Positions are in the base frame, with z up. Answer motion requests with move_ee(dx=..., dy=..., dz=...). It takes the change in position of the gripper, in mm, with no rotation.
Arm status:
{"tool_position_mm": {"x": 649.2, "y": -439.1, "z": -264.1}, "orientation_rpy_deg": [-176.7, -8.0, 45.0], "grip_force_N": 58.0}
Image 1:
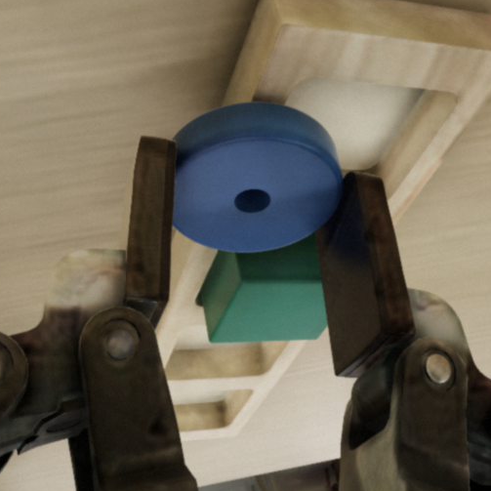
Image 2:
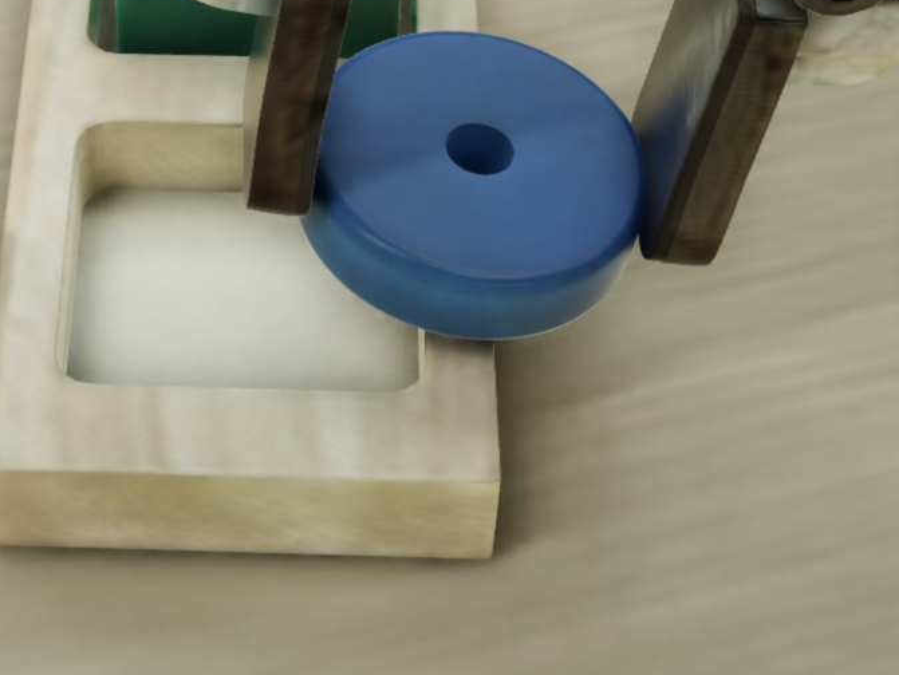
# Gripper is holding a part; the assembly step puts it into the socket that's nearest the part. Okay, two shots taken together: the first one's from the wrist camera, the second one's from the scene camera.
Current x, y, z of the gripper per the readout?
{"x": 649.2, "y": -439.1, "z": -264.1}
